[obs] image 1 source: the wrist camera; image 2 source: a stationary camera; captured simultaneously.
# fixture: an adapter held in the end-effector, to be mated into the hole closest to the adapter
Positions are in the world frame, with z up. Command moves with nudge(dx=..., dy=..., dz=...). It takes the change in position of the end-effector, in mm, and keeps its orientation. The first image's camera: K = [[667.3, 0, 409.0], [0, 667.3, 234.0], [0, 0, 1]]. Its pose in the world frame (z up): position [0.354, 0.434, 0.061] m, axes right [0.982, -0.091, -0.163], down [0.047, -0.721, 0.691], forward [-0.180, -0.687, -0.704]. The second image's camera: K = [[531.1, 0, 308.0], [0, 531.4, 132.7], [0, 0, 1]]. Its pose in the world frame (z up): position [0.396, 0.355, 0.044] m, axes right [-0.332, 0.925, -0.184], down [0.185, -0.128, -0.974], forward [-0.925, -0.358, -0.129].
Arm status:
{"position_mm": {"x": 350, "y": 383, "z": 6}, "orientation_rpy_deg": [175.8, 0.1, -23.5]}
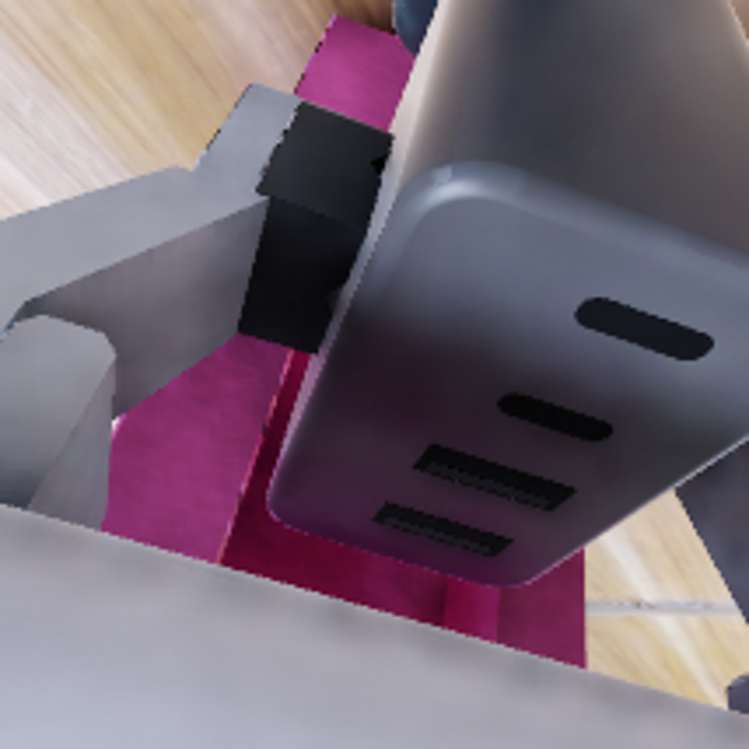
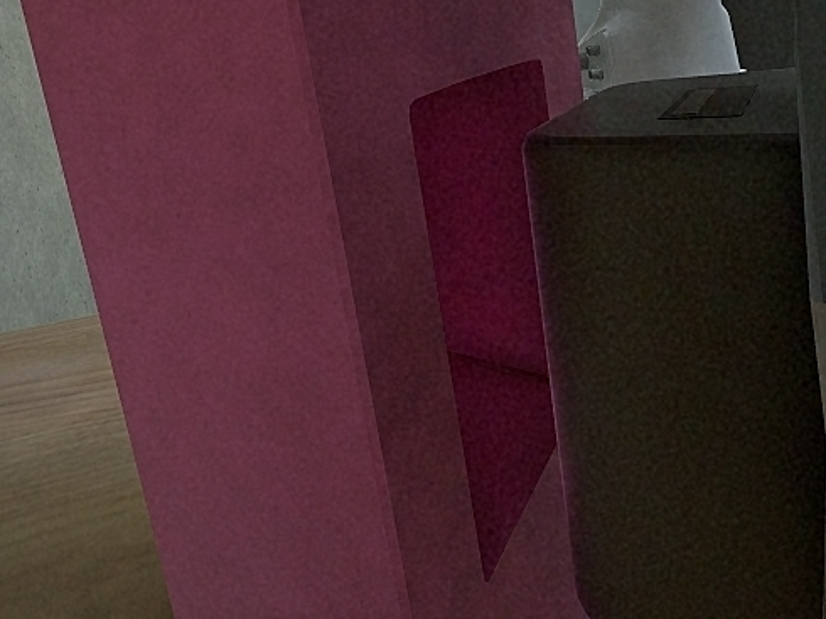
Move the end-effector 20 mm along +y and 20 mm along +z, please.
nudge(dx=0, dy=20, dz=20)

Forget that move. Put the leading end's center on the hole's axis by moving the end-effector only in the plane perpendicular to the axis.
nudge(dx=-1, dy=0, dz=2)
